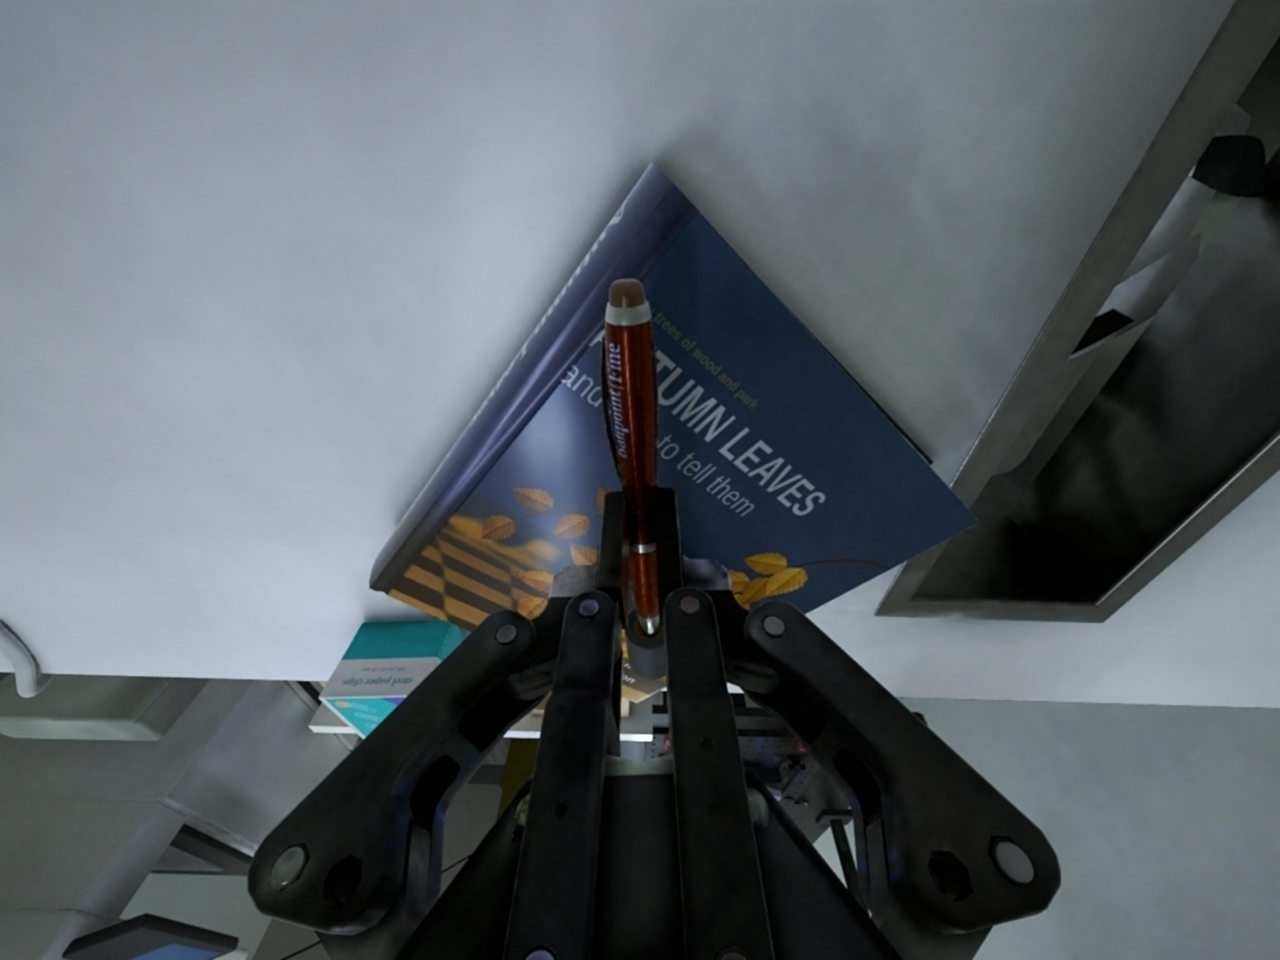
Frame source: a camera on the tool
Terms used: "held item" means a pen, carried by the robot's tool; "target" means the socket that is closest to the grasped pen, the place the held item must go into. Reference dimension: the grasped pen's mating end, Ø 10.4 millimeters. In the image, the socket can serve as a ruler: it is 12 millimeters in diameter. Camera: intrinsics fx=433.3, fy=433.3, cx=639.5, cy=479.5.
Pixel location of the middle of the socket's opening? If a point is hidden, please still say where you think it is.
(649, 625)
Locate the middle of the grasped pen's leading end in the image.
(650, 630)
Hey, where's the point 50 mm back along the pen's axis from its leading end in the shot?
(643, 546)
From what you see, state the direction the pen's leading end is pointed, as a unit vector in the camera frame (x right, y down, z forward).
[0.06, 0.79, 0.61]
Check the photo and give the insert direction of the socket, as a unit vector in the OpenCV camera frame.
[0.06, 0.79, 0.61]
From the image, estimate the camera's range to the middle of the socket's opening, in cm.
19.5 cm
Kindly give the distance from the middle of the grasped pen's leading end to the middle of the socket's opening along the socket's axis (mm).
2.9 mm
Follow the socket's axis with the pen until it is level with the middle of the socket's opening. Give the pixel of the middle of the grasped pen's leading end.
(650, 634)
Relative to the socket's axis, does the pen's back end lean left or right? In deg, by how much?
0°
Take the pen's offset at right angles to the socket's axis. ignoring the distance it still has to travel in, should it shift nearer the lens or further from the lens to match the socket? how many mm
further from the lens, 4.1 mm
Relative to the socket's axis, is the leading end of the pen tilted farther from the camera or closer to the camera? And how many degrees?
0°
